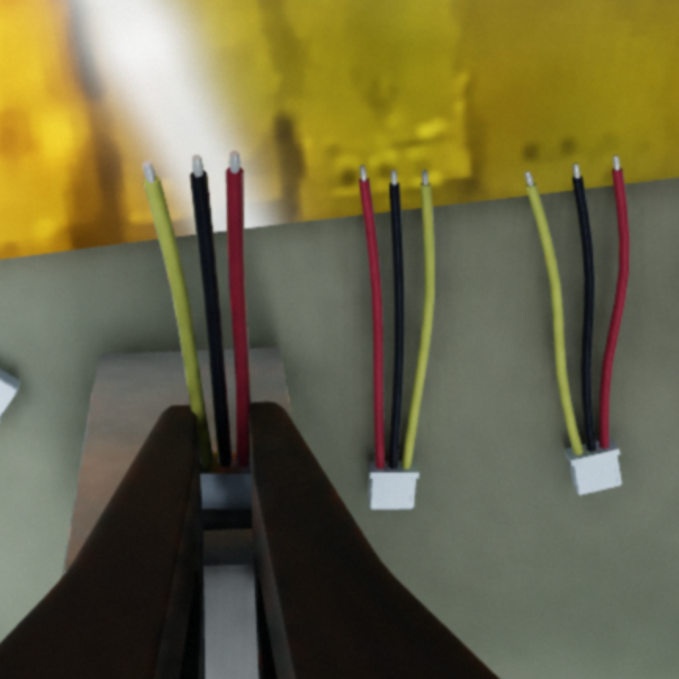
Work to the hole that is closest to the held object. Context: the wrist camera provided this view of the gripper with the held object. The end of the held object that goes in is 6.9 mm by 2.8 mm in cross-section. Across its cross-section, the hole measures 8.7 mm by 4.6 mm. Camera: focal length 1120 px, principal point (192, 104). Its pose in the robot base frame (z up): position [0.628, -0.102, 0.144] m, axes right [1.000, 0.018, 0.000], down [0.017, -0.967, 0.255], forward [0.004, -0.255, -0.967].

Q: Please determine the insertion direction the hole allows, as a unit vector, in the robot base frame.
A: [0.06, -1.00, 0.00]
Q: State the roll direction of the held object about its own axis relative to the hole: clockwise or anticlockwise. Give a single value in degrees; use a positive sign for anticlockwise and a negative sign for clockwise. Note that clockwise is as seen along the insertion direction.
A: -4
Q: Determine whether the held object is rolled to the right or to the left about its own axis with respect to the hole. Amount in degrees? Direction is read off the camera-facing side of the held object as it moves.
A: left, 4°
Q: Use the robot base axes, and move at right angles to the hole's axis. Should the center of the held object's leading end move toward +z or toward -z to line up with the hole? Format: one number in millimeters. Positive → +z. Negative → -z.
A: -1.9
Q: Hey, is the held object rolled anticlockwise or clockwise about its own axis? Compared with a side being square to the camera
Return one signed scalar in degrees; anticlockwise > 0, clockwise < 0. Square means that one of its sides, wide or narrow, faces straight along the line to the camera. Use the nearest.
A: -3
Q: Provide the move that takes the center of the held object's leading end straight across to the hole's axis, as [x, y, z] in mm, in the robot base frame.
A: [0.1, 0.0, -1.9]
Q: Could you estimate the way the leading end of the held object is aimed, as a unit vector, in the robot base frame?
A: [0.06, -0.93, -0.37]
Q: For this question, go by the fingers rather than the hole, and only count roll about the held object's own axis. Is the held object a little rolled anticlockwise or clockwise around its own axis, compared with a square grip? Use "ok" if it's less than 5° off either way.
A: ok
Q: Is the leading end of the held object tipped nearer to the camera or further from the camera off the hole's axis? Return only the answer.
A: further
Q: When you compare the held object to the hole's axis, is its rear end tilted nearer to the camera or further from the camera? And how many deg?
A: nearer, 22°
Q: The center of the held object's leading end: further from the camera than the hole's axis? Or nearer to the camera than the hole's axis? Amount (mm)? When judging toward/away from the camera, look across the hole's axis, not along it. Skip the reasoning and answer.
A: nearer, 1.9 mm
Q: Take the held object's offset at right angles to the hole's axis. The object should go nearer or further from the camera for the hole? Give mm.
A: Further, 1.9 mm.
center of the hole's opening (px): (228, 515)
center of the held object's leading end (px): (226, 499)
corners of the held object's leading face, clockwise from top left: (197, 487), (256, 488), (257, 512), (196, 511)
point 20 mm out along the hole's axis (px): (222, 342)
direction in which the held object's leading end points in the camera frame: [0.04, 0.80, 0.59]
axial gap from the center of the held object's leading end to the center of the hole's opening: 3.2 mm
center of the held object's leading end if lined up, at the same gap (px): (227, 489)
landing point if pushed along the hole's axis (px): (227, 527)
